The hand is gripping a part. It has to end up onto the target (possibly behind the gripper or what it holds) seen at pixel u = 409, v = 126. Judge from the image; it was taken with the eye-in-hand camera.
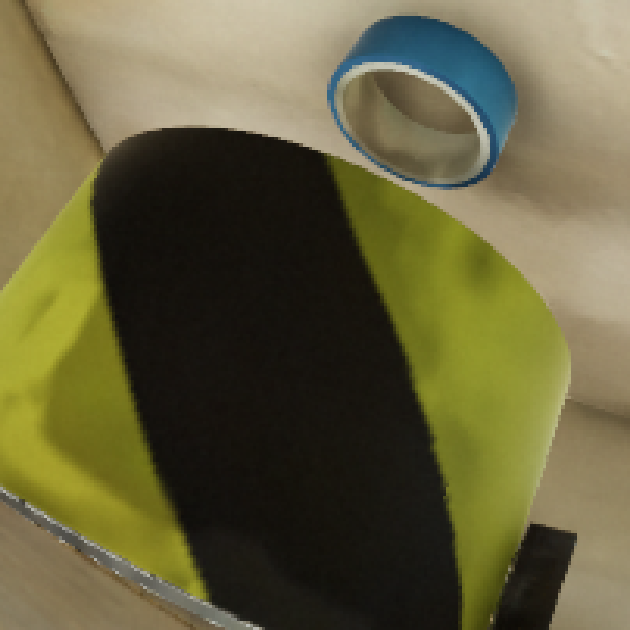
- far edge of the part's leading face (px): [271, 382]
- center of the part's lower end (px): [315, 311]

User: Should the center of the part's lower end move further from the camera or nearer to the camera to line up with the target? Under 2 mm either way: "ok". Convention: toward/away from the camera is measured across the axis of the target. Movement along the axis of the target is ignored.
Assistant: nearer

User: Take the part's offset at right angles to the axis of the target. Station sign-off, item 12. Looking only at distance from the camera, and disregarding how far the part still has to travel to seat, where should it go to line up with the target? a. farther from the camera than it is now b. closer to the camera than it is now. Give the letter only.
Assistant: b
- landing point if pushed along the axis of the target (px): [407, 153]

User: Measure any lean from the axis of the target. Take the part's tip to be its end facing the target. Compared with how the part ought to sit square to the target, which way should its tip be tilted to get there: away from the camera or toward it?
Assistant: Toward it

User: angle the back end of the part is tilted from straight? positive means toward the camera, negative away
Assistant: +4°
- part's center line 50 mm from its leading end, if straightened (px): [154, 569]
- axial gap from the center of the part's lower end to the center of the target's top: 37 mm
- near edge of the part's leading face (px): [394, 178]
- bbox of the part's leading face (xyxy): [95, 123, 572, 434]
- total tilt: 5°
